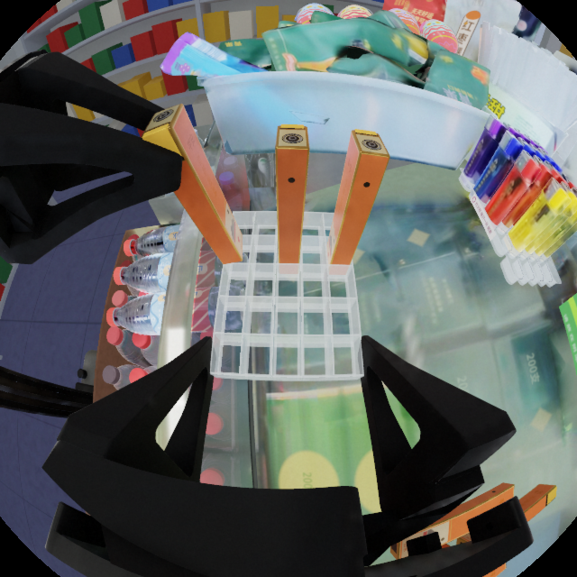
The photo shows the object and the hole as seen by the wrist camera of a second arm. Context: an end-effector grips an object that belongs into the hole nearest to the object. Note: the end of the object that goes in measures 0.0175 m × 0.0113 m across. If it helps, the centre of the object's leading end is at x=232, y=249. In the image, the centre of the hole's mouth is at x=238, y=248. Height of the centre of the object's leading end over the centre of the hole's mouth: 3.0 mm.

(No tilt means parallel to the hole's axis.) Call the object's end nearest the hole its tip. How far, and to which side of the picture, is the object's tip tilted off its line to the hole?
8° to the right
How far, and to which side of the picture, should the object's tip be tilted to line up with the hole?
8° to the left
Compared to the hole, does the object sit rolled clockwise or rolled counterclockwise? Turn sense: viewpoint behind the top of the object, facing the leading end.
counterclockwise
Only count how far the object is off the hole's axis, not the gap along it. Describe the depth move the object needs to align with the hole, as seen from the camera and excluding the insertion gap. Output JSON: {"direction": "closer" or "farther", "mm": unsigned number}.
{"direction": "farther", "mm": 1.8}
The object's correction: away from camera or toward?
Away from the camera.
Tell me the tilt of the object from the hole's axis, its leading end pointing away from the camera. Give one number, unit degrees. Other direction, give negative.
2
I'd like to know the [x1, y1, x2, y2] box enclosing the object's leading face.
[222, 234, 243, 265]
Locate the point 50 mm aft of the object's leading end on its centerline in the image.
x=195, y=183
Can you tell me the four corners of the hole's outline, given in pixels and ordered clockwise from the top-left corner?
x=229, y=235, x=251, y=235, x=248, y=262, x=224, y=262
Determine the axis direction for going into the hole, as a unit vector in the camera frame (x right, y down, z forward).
[-0.01, 0.46, 0.89]
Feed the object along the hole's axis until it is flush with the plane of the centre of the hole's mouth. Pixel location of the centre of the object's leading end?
x=233, y=252
